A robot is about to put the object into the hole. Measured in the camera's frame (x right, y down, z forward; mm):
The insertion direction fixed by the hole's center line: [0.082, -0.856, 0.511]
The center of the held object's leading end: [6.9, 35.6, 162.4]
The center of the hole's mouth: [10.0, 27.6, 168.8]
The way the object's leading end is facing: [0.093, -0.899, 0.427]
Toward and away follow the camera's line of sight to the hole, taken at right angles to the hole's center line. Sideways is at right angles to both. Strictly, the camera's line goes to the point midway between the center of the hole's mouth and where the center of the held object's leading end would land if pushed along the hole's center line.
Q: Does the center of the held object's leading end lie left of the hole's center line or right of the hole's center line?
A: Left
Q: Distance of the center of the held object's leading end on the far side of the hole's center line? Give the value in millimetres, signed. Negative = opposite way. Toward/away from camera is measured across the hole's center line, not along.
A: -1.4
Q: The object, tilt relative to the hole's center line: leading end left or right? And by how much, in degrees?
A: Right, 1°
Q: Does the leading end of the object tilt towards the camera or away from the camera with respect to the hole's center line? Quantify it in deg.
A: Towards, 5°
